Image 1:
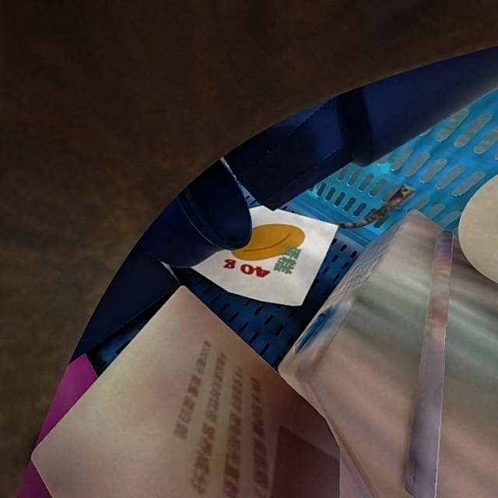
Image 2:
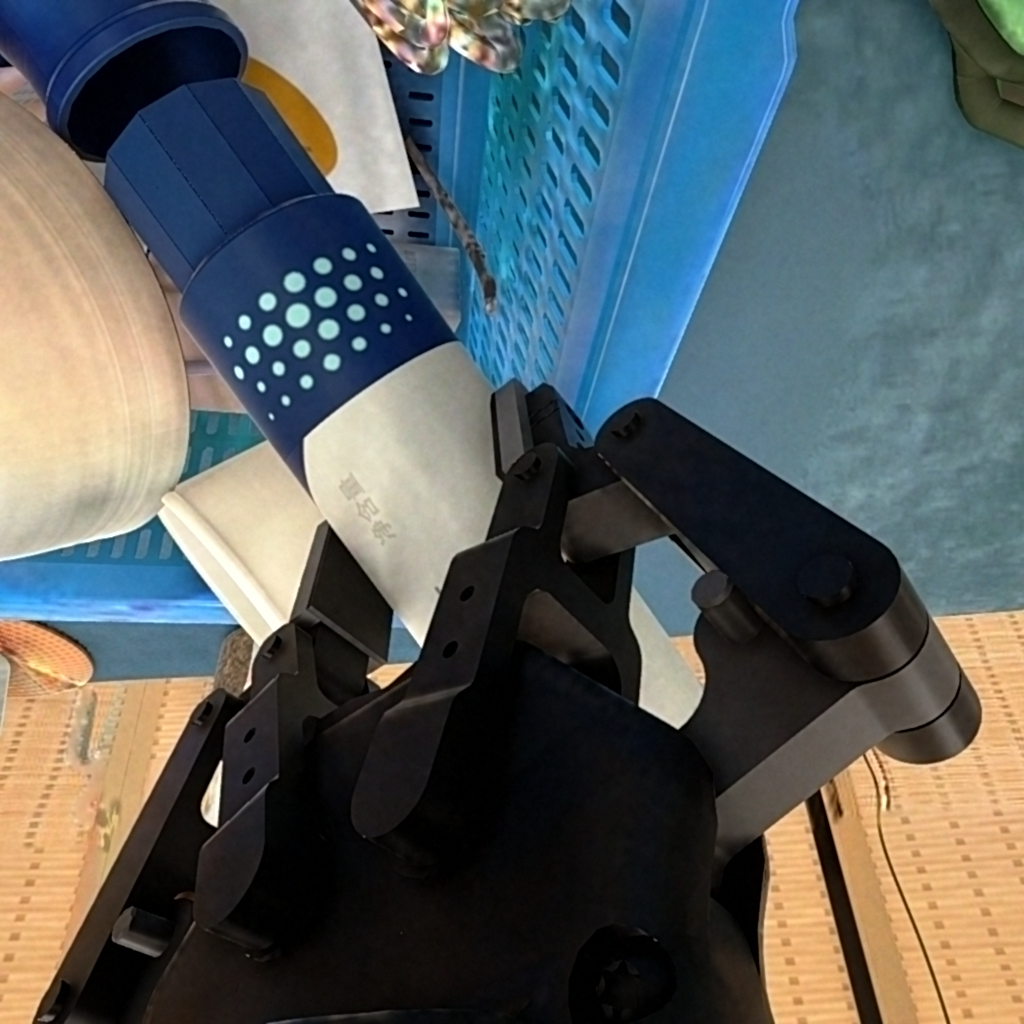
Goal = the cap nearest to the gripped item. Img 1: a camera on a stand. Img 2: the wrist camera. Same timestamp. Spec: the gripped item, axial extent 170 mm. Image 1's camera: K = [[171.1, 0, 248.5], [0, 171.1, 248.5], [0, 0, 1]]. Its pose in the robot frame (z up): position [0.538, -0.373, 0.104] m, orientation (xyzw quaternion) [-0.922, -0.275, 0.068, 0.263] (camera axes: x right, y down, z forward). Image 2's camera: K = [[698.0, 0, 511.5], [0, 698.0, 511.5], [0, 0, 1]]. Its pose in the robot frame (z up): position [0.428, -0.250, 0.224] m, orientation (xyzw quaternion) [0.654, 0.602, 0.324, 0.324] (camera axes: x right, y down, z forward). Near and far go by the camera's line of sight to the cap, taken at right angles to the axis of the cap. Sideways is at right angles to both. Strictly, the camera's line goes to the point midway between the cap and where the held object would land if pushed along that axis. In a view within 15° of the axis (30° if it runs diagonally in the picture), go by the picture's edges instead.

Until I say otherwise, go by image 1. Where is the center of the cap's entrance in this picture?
[224, 196]
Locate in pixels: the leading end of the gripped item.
[246, 163]
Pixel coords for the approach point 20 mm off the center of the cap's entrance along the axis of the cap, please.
[265, 173]
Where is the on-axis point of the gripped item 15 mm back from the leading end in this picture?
[280, 134]
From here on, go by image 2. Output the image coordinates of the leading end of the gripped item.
[192, 151]
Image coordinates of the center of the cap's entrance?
[158, 97]
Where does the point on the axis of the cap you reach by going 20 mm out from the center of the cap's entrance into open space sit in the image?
[214, 177]
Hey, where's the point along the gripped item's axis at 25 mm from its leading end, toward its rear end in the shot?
[260, 245]
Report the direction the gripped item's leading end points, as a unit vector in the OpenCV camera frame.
[-0.58, -0.81, -0.08]
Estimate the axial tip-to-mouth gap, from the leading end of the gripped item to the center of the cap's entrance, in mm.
15
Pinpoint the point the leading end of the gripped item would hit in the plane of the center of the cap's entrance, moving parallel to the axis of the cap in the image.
[146, 86]
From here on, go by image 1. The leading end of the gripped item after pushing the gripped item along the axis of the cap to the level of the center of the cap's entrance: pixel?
[215, 182]
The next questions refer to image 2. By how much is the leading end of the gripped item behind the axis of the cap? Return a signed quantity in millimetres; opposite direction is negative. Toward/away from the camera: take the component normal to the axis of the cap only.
-6
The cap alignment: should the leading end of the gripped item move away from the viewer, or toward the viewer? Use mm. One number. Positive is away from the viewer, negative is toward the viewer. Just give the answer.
6
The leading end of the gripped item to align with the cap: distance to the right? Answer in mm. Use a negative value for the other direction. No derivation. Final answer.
1
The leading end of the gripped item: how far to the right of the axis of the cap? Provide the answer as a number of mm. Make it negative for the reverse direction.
-1
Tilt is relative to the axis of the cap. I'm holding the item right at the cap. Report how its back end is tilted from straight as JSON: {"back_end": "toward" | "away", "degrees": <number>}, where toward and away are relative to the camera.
{"back_end": "toward", "degrees": 8}
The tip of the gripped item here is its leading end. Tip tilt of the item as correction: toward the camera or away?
As correction, the tip should be tilted 8° toward the camera.
